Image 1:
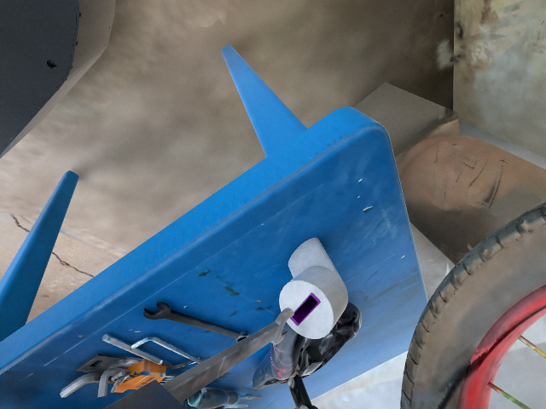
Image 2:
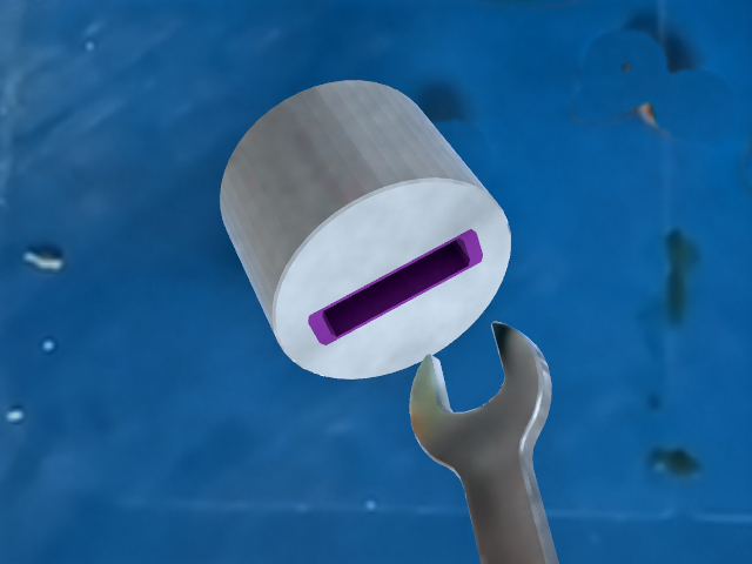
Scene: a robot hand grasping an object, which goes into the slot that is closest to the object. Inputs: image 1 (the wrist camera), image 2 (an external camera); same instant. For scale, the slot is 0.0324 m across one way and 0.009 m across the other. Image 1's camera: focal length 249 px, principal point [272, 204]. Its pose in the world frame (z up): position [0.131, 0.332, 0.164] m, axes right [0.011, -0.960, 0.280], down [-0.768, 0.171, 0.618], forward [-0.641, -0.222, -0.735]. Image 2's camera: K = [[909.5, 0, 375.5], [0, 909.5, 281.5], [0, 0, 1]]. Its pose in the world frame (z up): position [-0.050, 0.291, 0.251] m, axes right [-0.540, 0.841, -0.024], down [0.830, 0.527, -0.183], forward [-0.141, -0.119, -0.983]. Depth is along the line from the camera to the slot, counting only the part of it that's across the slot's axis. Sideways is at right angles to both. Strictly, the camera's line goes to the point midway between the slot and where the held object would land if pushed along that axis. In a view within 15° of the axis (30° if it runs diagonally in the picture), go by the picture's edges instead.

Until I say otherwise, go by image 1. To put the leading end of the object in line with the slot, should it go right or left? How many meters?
right, 0.003 m
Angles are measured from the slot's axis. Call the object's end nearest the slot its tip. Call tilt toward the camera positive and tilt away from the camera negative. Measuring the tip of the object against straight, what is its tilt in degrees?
-16°
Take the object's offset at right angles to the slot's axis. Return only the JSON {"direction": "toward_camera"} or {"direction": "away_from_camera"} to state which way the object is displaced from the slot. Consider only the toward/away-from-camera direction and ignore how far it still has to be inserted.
{"direction": "away_from_camera"}
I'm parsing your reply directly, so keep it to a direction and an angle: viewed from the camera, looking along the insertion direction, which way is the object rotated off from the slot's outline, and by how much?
counterclockwise 21°
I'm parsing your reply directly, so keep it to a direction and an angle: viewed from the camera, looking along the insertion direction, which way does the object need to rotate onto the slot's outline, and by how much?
clockwise 21°
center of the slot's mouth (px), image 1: [304, 309]
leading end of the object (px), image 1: [288, 321]
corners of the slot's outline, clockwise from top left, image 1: [310, 294], [318, 303], [298, 324], [291, 316]
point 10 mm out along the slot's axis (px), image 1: [299, 315]
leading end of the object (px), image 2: [464, 340]
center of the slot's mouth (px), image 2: [397, 288]
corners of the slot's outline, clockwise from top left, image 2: [319, 313], [462, 236], [471, 264], [333, 338]
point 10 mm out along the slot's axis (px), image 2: [417, 320]
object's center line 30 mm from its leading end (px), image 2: [500, 486]
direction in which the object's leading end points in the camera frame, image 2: [-0.15, -0.81, 0.57]
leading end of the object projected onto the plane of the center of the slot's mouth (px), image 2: [425, 282]
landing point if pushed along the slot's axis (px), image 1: [298, 311]
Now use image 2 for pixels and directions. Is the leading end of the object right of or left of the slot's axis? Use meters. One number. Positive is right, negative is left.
0.005
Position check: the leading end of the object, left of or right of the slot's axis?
right
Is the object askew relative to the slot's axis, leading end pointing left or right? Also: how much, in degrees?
right, 17°
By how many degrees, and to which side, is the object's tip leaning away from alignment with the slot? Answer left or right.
17 degrees, right
